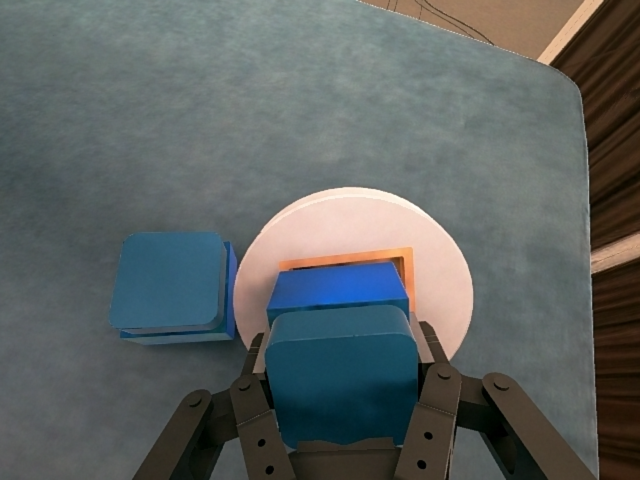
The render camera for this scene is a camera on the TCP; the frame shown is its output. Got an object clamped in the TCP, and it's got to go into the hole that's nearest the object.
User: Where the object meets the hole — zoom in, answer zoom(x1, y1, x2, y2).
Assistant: zoom(250, 210, 480, 440)
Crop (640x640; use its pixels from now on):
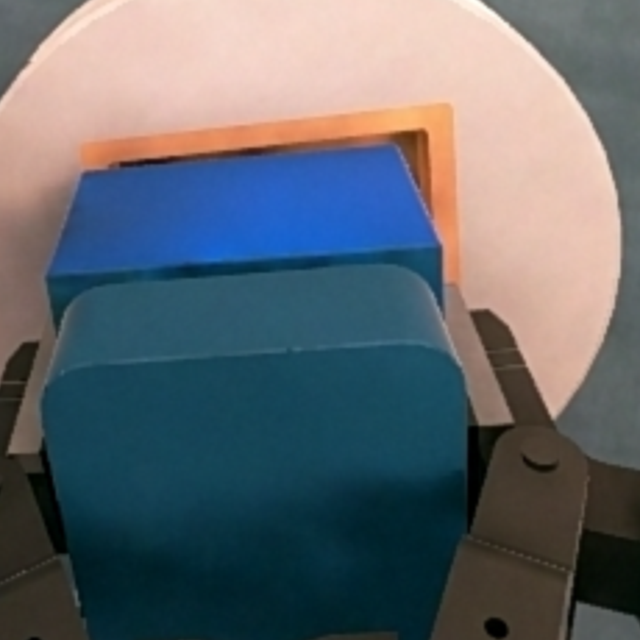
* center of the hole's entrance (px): (281, 285)
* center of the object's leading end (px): (251, 293)
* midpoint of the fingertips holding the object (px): (254, 339)
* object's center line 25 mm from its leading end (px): (255, 373)
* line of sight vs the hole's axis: 32°
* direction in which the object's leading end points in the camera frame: [0.03, -0.35, 0.94]
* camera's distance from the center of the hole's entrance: 18.7 cm
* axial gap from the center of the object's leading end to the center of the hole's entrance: 1.8 mm
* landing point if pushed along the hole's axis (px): (251, 288)
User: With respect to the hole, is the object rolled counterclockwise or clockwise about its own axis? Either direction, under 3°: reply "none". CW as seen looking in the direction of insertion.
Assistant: none
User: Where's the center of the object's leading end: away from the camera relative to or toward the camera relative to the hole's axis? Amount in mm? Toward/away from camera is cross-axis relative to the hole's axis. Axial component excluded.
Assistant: 0.4 mm away
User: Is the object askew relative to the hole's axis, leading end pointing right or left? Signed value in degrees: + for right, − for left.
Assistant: 0
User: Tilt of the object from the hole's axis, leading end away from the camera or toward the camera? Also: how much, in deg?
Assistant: 1° toward
